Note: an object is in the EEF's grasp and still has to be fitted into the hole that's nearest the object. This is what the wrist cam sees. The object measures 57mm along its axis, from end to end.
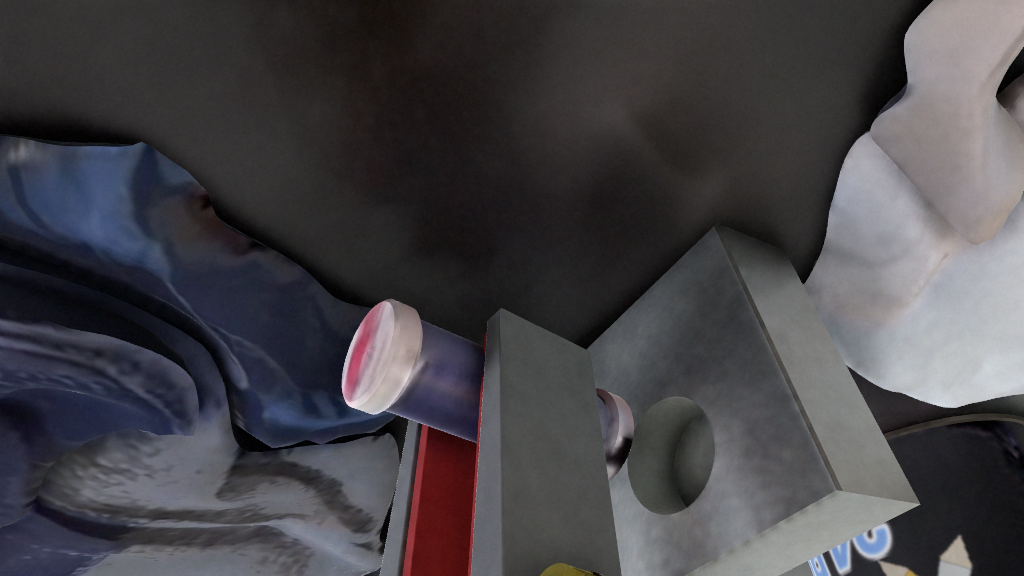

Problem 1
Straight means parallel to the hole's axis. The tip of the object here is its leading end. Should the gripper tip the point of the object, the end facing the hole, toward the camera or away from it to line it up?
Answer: Toward the camera
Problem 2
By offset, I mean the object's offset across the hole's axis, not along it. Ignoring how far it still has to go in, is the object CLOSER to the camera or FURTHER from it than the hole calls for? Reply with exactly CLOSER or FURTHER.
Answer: FURTHER
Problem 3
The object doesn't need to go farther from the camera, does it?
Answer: No, it doesn't.
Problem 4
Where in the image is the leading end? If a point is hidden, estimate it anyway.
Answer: (600, 441)
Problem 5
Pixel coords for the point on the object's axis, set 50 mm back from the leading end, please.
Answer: (401, 383)
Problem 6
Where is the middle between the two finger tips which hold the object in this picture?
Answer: (499, 385)
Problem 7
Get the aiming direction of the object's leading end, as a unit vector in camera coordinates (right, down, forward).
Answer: [0.81, 0.32, 0.49]
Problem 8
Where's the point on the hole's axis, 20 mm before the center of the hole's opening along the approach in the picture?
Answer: (596, 442)
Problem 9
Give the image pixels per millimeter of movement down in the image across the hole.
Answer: 4.6
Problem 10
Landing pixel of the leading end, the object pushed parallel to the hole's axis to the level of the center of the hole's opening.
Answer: (643, 449)
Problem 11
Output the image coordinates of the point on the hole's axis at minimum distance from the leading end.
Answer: (624, 447)
